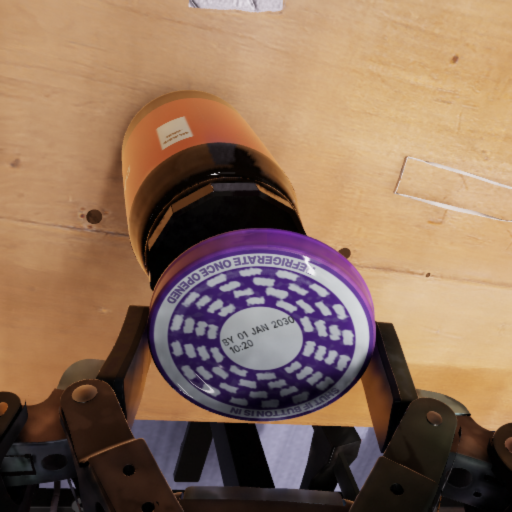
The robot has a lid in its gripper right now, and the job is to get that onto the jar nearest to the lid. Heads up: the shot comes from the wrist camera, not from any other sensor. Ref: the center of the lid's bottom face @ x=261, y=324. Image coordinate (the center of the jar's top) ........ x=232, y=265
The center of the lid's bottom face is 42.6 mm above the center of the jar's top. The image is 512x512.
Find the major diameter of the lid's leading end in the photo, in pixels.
225 px
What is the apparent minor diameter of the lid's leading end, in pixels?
176 px
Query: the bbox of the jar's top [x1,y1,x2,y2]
[149, 190, 309, 332]
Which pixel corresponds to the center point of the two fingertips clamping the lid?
x=258, y=323
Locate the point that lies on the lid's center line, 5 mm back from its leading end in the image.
x=261, y=335
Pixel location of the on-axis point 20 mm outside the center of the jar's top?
x=243, y=295
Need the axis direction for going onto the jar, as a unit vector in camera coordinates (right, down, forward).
[-0.23, -0.48, 0.85]
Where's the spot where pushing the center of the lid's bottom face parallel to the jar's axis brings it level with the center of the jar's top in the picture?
x=233, y=256
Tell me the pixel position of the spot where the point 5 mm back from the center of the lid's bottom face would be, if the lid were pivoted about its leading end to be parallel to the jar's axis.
x=265, y=334
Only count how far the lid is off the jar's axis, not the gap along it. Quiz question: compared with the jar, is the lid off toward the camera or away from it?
Toward it
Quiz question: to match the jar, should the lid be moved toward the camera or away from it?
Away from it
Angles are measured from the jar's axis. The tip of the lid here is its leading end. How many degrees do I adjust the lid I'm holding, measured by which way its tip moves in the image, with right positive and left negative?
-14°
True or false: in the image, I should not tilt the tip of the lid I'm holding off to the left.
False
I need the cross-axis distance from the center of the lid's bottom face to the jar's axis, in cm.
0.39 cm
